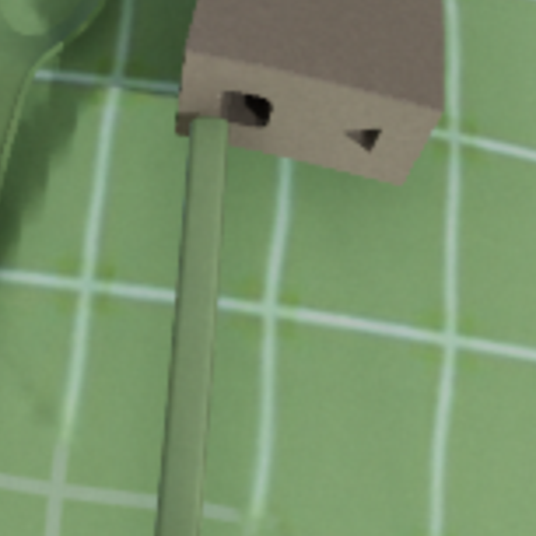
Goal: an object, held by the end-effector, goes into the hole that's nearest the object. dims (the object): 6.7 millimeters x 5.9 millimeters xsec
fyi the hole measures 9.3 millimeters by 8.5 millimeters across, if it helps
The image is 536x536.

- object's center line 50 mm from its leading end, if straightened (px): (152, 389)
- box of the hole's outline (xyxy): [215, 90, 272, 127]
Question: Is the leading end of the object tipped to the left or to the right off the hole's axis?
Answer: left
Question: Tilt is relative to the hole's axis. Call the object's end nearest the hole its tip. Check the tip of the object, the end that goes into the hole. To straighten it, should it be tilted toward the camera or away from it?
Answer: Toward the camera
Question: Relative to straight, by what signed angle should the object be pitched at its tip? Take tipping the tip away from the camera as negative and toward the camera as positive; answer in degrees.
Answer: +4°
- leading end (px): (210, 125)
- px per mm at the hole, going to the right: 5.9
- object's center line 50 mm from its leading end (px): (190, 385)
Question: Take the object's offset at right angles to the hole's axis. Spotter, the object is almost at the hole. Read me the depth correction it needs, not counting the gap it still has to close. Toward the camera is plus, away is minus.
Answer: +4.2 mm
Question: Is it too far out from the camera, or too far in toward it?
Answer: Too far out from the camera, 4.2 mm.
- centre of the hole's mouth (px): (243, 109)
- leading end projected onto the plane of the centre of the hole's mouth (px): (211, 118)
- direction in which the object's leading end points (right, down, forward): [0.10, -0.93, 0.36]
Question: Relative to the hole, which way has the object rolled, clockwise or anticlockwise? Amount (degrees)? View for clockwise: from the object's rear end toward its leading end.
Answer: Unclear from this view: probably between 13° clockwise and 21° anticlockwise. I'd look again from closer, or from another side.
